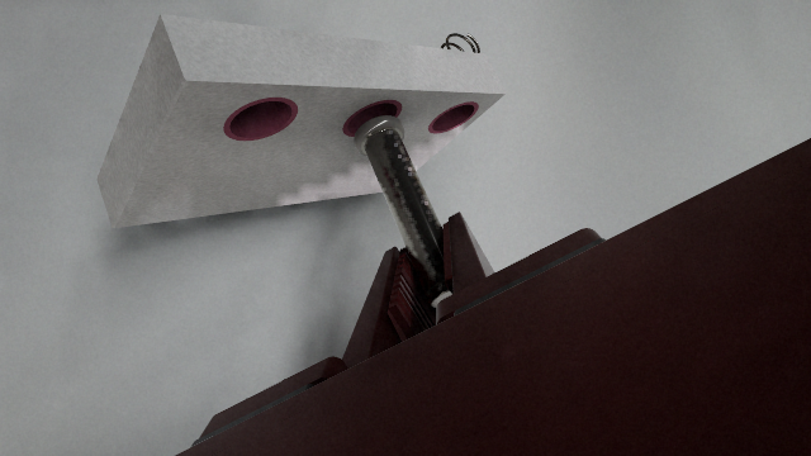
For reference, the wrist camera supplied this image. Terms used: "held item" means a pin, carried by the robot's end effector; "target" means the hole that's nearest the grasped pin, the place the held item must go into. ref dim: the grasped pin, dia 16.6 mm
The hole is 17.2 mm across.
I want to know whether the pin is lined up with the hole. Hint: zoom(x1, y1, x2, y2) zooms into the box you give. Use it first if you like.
zoom(290, 70, 550, 330)
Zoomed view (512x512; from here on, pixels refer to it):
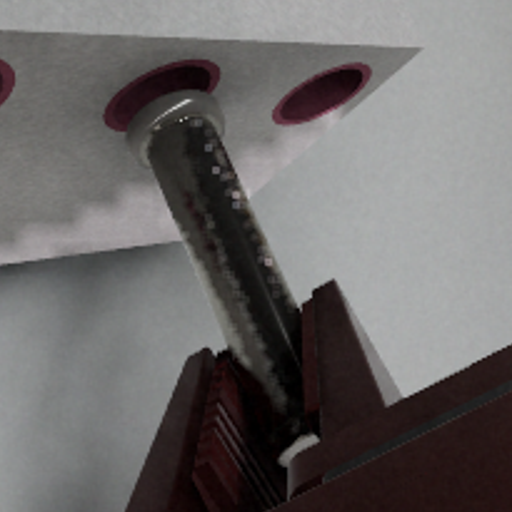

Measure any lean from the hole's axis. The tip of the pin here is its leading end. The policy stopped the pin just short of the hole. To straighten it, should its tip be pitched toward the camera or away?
Its tip should be pitched toward the camera.

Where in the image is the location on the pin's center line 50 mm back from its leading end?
(289, 387)

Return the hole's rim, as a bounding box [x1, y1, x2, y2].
[113, 65, 211, 126]

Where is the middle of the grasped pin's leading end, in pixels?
(172, 123)

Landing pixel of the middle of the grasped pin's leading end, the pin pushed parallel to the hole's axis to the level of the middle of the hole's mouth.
(160, 97)

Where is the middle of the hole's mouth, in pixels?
(162, 96)

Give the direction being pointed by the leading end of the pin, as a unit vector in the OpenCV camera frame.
[-0.35, -0.83, 0.44]

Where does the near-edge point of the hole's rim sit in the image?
(152, 75)

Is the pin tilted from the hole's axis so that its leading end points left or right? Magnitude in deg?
right, 0.8°

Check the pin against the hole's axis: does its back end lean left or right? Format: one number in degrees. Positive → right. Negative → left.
-0.8
